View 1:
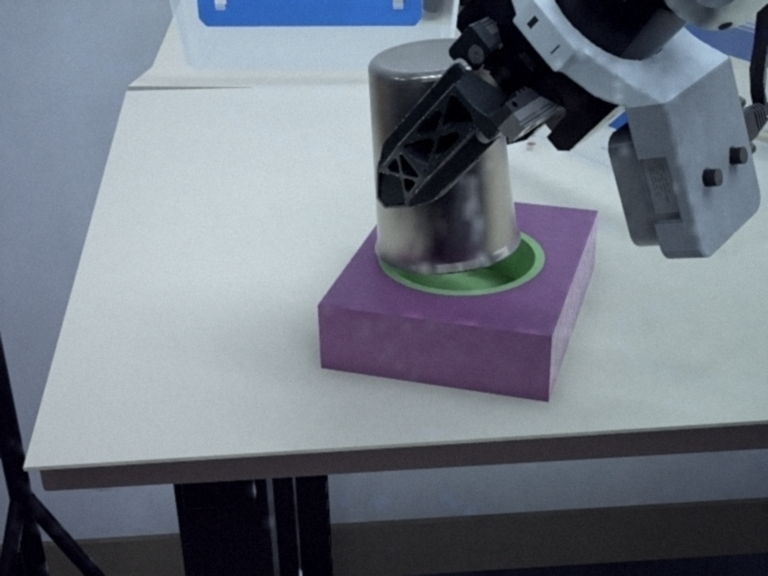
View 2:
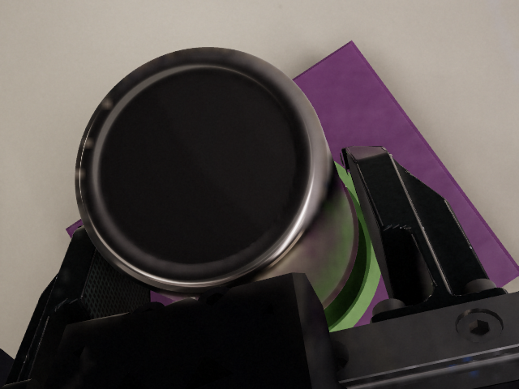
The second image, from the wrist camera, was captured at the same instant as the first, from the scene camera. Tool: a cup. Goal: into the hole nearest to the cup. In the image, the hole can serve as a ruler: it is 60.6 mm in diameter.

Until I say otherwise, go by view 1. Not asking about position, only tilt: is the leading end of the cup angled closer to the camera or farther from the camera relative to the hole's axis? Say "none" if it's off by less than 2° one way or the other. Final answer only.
none

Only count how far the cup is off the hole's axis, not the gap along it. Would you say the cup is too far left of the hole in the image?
Yes

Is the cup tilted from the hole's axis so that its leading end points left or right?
Right

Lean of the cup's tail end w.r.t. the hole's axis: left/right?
Left
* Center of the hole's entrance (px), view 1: (461, 255)
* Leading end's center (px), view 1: (447, 241)
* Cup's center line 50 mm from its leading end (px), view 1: (437, 125)
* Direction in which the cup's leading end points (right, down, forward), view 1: [0.11, 0.89, 0.45]
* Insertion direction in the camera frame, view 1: [0.02, 0.88, 0.47]
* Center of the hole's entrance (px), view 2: (273, 248)
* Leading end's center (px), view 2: (259, 233)
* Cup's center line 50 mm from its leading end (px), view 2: (226, 197)
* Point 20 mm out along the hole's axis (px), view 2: (267, 243)
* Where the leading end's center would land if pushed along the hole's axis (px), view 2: (261, 235)
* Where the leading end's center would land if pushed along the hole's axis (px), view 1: (447, 254)
